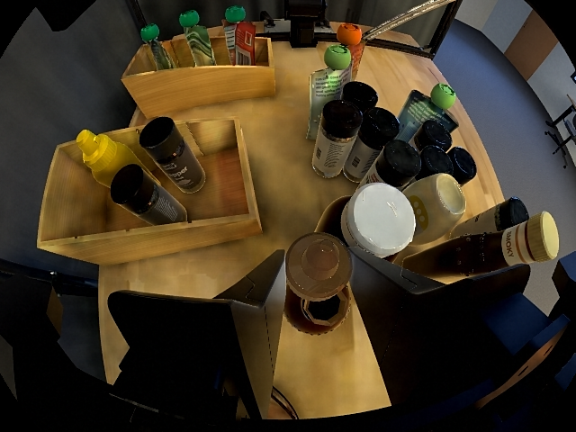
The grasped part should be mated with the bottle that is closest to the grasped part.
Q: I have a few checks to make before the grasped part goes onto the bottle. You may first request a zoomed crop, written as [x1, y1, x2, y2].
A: [250, 210, 420, 380]
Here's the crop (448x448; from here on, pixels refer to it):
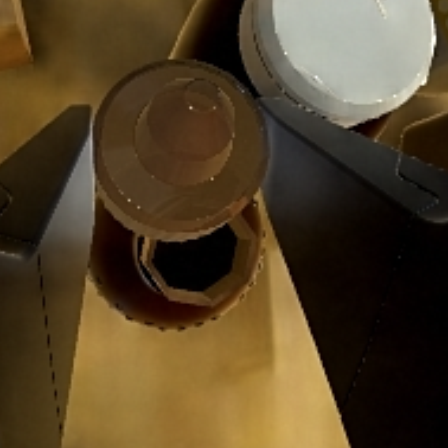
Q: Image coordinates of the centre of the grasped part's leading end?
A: [172, 162]
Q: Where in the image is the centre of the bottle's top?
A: [202, 252]
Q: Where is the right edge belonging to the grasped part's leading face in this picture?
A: [251, 159]
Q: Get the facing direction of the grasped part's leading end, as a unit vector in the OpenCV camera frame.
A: [0.02, 0.45, 0.89]
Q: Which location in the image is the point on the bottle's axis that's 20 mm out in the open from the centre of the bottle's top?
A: [222, 259]
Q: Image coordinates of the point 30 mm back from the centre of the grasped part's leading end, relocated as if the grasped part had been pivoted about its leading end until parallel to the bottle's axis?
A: [201, 146]
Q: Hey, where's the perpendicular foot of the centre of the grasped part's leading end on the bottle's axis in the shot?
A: [218, 258]
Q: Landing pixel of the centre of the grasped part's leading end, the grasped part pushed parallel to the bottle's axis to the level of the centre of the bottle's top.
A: [162, 168]
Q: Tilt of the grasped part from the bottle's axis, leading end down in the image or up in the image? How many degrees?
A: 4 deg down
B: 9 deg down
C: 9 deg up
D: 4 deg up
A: B
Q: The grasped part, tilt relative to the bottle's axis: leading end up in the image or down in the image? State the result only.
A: down
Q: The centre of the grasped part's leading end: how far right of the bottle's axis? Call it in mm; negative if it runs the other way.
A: -8.6
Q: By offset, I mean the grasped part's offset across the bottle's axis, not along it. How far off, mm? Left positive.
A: 8.6 mm
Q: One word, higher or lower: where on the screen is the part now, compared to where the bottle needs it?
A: higher
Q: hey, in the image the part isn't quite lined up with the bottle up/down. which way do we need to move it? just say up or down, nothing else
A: down
